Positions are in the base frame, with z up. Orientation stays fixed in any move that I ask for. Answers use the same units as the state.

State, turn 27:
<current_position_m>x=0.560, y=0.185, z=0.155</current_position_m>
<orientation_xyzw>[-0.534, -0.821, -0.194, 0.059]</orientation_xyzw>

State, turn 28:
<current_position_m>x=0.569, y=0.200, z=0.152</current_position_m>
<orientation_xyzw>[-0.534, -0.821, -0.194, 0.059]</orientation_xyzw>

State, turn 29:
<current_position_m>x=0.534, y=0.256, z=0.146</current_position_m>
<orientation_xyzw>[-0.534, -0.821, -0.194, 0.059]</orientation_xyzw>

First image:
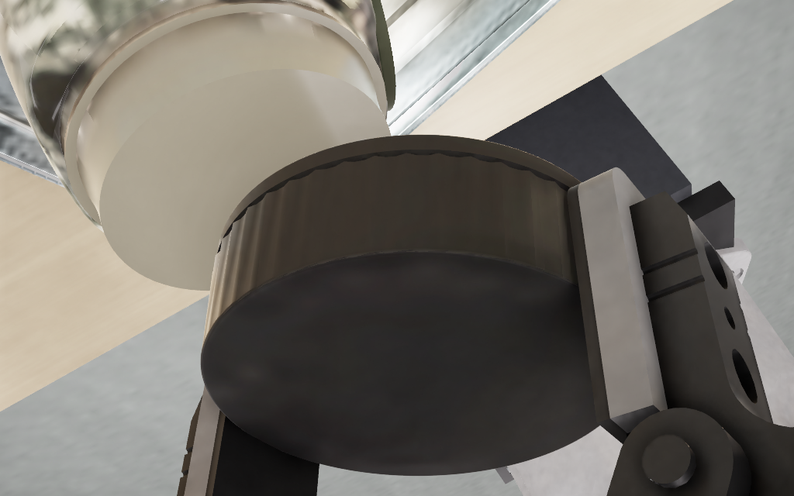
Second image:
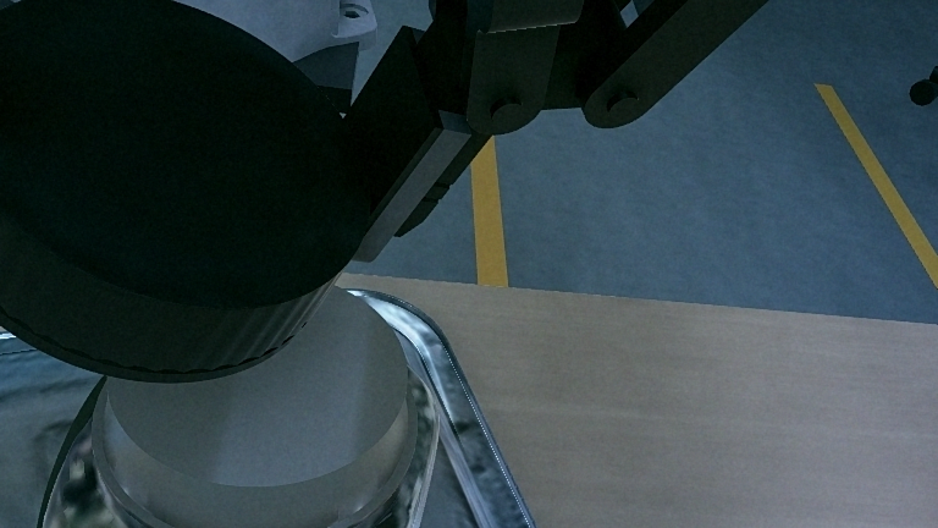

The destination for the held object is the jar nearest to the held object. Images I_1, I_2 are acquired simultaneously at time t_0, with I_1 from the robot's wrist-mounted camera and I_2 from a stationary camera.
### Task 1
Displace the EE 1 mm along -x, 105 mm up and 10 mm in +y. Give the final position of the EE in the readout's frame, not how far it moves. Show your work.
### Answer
Now at x=0.534, y=0.256, z=0.146
Move by x=-0.001, y=0.010, z=0.105
x: 0.534 - 0.001 = 0.533
y: 0.256 + 0.010 = 0.266
z: 0.146 + 0.105 = 0.251
Final answer: x=0.533, y=0.266, z=0.251
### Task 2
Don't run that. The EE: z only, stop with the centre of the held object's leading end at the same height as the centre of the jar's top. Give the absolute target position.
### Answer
x=0.534, y=0.256, z=0.111
